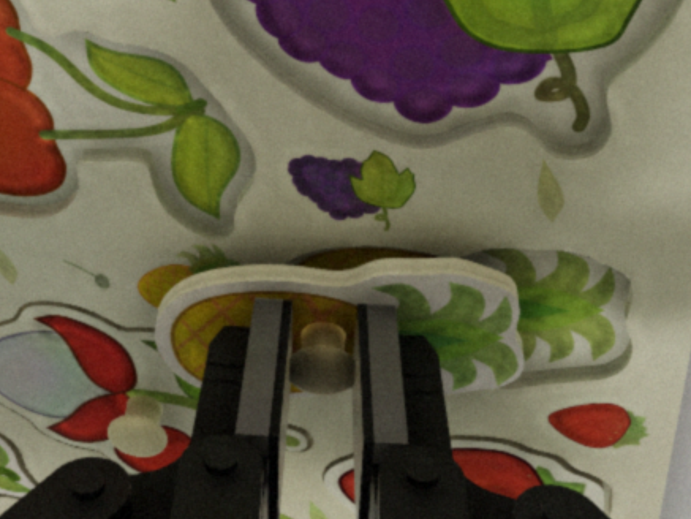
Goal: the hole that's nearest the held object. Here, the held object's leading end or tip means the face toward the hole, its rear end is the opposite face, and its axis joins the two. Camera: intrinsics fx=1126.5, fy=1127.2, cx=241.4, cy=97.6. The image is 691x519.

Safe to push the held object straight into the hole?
Not yet. Tilt the held object's rear end 4 degrees left and 2 degrees to the near side, pivoting on its leading end. Shift the held object 19.8 mm right and 2.7 mm to the far side. Then push it straight in.

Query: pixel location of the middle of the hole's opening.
(443, 315)

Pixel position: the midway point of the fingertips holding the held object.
(322, 368)

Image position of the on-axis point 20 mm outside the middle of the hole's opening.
(442, 404)

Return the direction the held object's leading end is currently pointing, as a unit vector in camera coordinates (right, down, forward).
[0.08, -0.67, 0.74]

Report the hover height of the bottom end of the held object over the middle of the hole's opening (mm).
7.3

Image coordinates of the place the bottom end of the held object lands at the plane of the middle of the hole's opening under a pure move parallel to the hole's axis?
(339, 297)

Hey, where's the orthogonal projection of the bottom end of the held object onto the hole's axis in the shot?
(443, 347)
